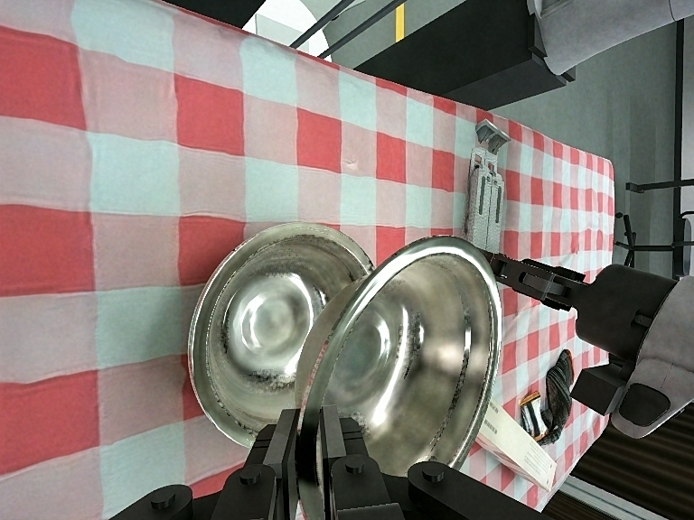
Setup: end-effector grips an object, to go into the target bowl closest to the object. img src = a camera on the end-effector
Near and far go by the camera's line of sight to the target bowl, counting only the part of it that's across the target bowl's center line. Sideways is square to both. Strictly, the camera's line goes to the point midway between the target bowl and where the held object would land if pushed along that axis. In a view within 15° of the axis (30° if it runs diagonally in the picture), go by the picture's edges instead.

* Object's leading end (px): (358, 355)
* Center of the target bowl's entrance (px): (307, 335)
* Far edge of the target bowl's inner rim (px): (373, 358)
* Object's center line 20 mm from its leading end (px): (387, 369)
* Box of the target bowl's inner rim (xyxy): [205, 235, 378, 440]
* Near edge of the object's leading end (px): (308, 339)
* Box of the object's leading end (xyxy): [300, 288, 402, 422]
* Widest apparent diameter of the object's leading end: 142 px
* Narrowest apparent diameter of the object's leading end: 92 px
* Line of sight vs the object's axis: 49.6°
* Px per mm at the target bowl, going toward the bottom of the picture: 1.7
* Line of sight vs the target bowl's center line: 36.1°
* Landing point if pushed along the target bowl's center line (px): (315, 340)
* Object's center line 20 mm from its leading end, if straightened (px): (386, 364)

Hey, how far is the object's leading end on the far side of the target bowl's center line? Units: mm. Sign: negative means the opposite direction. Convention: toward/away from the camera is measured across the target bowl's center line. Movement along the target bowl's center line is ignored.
6.5

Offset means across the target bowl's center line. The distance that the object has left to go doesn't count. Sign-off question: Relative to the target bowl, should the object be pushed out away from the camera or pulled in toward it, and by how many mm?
In toward the camera, 6.5 mm

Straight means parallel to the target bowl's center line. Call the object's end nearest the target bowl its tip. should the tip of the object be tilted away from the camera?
yes

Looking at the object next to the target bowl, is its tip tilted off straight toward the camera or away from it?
Its tip is tilted off toward the camera.

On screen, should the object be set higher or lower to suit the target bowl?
higher

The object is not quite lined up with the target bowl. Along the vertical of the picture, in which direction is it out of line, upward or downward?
Downward

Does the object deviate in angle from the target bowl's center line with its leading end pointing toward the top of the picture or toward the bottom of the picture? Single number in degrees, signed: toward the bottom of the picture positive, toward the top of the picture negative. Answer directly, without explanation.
-6.1
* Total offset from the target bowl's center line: 6.6 mm
